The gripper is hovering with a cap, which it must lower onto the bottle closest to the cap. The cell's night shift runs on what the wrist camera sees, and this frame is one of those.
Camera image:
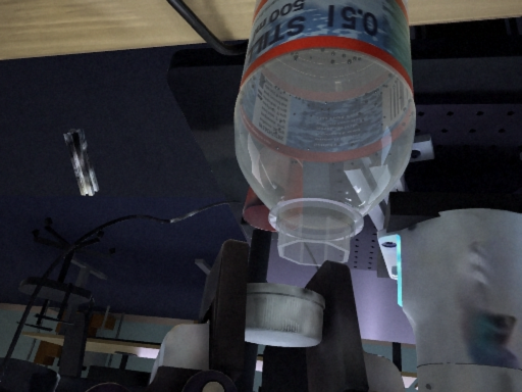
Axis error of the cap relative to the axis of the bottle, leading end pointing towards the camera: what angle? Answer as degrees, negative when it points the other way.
0
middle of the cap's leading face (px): [276, 296]
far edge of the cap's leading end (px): [277, 307]

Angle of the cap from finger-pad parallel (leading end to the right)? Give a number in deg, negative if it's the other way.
0
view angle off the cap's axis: 76°

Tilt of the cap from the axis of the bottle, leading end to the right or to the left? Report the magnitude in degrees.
left, 1°
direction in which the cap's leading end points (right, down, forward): [0.10, -0.88, 0.47]
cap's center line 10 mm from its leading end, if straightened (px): [273, 331]
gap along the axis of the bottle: 14.4 mm
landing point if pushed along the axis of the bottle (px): [281, 251]
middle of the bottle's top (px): [313, 254]
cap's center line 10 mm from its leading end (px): [273, 331]
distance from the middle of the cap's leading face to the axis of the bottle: 9.8 mm
